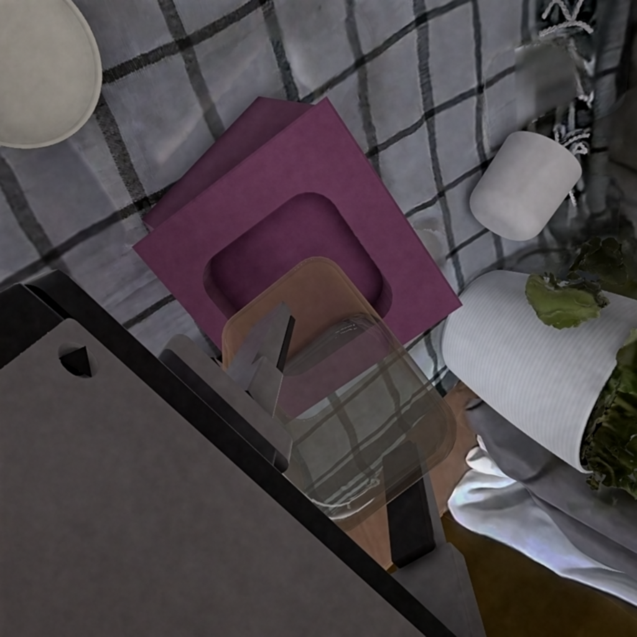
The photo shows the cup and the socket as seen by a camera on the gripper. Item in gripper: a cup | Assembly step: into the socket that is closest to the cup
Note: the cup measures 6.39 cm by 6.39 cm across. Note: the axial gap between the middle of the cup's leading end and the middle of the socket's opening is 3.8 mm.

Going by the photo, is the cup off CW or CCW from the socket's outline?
It's off 1.7° CCW.

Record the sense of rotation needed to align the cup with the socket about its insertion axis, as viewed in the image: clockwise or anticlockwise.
clockwise

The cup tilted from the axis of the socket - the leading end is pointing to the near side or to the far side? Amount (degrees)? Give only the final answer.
far side, 3.8 degrees

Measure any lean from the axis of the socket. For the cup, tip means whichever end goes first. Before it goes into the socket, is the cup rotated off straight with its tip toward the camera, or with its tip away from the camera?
It's rotated with its tip away from the camera.

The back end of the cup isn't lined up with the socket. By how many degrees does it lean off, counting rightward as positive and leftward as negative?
+4.7°

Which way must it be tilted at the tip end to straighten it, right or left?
right

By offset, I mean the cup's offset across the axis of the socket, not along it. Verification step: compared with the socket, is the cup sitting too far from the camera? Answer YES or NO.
YES

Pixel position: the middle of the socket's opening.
[299, 289]

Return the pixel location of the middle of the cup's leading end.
[309, 342]

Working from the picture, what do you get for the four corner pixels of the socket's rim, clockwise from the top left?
[189, 273], [316, 178], [404, 304], [283, 386]

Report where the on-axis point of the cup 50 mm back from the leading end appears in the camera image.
[325, 381]

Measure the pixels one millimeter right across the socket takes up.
2.2

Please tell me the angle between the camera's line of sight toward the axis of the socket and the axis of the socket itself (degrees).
15.0 degrees

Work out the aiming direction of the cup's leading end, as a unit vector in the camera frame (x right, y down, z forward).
[-0.13, -0.24, 0.96]

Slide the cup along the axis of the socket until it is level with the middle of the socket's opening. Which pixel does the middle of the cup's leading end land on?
[309, 339]
